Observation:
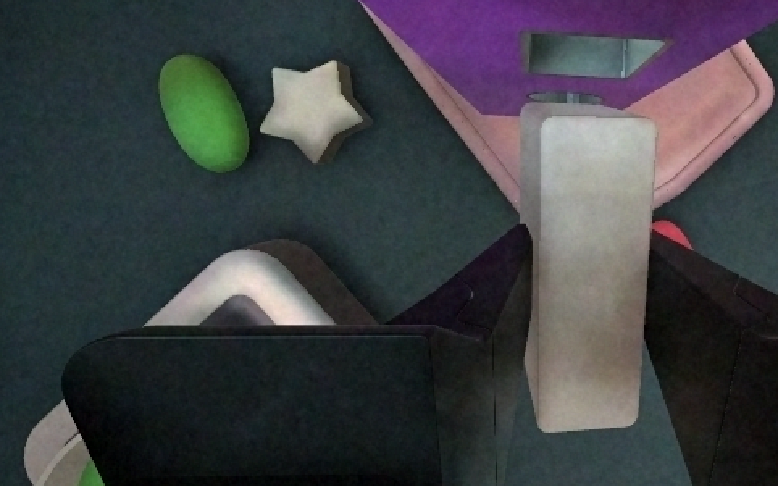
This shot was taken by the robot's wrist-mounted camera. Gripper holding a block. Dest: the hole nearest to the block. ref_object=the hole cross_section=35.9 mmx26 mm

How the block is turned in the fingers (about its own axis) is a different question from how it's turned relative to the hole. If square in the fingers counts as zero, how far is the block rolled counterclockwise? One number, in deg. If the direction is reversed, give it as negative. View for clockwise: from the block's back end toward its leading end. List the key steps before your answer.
Across its leading end, its midline runs from (530, 107) to (628, 107)
Square in the fingers, that would run from (530, 106) to (630, 108)
So it's rolled about 9° clockwise
So: -9
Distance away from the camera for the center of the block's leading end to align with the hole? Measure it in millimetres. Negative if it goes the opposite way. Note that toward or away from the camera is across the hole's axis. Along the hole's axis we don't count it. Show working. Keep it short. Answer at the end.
Leading end at (580, 107), hole at (585, 59)
Gap along the axis ≈ 10.9 mm
Pushed straight in, it lands at (583, 58)
Its miss has a component of 1.7 px closer to the camera
Scale that way ≈ 1.1 px/mm
Offset = 1.7 / 1.1 = 1.5 mm
So: 1.5
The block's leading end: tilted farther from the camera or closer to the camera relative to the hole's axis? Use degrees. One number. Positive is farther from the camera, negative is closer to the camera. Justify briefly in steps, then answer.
If it were straight, the block would be seen about 82° from end-on
It's seen about 95° from end-on
Its back end leans 95 - 82 = 13° farther from the camera, so its leading end points closer to the camera
So: -13
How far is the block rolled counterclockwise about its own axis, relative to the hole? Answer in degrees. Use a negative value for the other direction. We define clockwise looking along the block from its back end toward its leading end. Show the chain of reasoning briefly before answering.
Across its leading end, its midline runs from (530, 107) to (628, 107)
Matched to the hole, that would run from (530, 106) to (630, 108)
So it's rolled about 9° clockwise
So: -9
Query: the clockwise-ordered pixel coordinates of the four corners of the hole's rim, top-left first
(527, 32), (667, 41), (625, 78), (528, 72)
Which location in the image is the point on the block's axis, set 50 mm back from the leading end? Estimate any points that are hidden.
(572, 309)
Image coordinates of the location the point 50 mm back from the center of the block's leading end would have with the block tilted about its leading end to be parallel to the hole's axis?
(569, 330)
